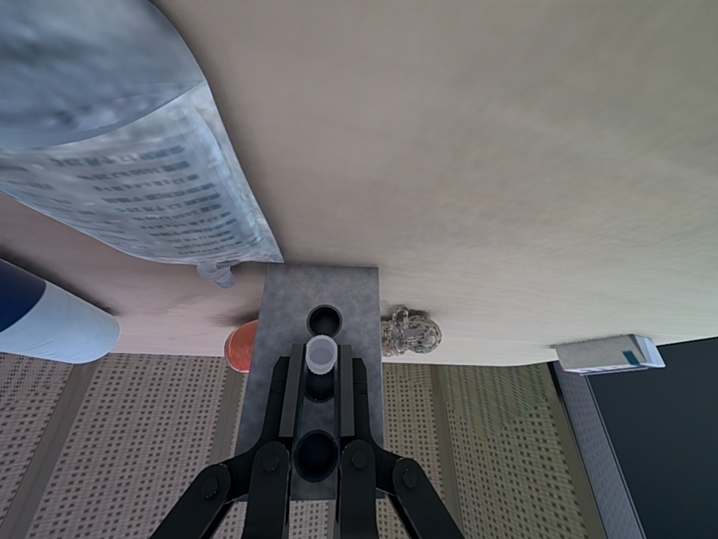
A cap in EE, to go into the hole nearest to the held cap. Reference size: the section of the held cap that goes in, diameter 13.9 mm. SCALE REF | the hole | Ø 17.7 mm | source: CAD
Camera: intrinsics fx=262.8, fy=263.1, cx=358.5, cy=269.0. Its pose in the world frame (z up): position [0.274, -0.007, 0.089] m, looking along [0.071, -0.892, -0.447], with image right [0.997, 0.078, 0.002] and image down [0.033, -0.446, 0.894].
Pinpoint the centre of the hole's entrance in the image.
(320, 381)
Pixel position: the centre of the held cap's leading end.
(320, 360)
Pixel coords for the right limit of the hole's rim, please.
(337, 381)
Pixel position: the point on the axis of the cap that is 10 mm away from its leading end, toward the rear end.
(321, 355)
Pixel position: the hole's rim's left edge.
(303, 381)
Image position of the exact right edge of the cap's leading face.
(334, 360)
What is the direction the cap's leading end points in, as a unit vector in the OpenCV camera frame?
[-0.14, 0.53, 0.84]
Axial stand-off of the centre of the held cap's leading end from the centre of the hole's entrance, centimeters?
Unclear when looking along the axis: roughly 0.5 to 2.1 cm. A look from the side would settle it.
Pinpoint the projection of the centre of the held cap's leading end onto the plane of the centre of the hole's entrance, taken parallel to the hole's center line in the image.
(321, 362)
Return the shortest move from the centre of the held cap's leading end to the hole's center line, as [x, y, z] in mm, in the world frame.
[0.0, 0.0, 9.2]
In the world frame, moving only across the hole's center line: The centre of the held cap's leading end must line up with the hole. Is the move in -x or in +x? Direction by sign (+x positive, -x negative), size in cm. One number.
0.0
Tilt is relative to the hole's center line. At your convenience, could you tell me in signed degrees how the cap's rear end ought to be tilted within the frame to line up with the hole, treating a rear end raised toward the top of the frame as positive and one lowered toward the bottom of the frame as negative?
-5.5°
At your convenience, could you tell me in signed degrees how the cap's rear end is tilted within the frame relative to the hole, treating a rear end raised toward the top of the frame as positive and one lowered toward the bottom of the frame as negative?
+5.5°
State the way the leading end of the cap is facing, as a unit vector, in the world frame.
[-0.06, -0.99, 0.10]
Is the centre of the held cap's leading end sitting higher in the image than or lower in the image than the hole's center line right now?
Higher
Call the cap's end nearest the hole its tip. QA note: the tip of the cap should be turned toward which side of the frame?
Right
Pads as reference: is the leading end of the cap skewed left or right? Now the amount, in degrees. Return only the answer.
Right, 0.1 degrees
